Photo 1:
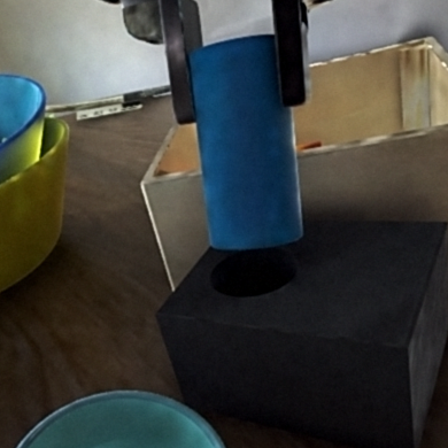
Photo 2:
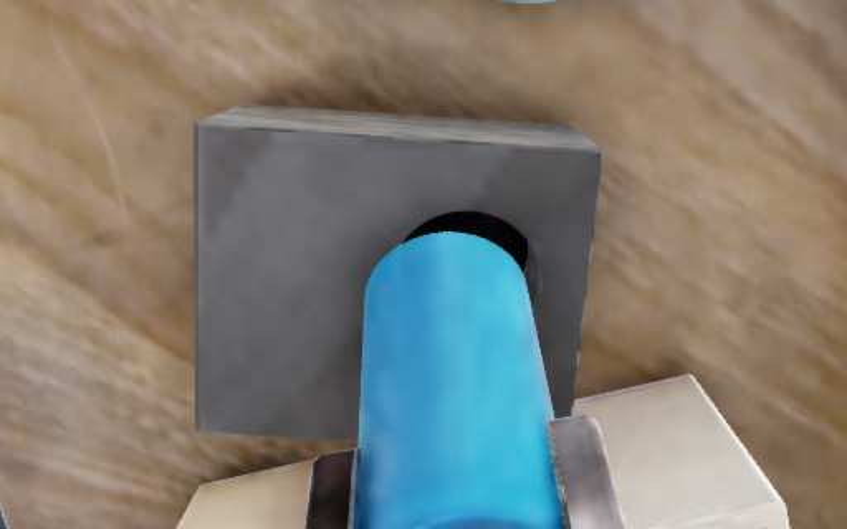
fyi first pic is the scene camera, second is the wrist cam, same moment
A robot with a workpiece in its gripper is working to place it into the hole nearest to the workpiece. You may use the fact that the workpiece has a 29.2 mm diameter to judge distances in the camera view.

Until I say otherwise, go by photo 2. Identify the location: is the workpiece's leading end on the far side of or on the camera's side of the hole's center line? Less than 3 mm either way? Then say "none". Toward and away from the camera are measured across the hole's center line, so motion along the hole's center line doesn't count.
none

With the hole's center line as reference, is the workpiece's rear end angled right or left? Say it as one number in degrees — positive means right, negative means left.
1

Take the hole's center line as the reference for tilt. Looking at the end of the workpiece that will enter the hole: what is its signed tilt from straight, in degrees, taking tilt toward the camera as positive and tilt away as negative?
20°

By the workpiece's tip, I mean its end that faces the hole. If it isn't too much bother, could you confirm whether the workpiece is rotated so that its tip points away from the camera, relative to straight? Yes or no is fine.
No

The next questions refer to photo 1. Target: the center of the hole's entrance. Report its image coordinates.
[253, 270]

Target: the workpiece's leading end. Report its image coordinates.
[255, 240]

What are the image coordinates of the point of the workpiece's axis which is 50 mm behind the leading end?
[239, 80]

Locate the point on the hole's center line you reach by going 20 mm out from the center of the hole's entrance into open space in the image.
[242, 219]

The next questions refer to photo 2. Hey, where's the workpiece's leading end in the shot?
[445, 298]

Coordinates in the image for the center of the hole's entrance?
[465, 285]

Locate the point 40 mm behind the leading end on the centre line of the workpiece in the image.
[460, 469]

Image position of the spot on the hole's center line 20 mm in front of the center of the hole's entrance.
[468, 319]

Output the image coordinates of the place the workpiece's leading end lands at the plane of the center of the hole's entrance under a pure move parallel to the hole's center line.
[445, 278]

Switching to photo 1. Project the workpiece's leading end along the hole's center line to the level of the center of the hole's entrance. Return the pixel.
[262, 273]

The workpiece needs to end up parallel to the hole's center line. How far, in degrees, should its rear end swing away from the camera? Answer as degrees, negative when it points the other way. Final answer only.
-20

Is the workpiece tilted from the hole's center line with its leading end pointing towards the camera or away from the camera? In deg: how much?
towards, 20 deg

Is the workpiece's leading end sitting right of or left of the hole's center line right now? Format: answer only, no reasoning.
right

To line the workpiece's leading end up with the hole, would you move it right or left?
left
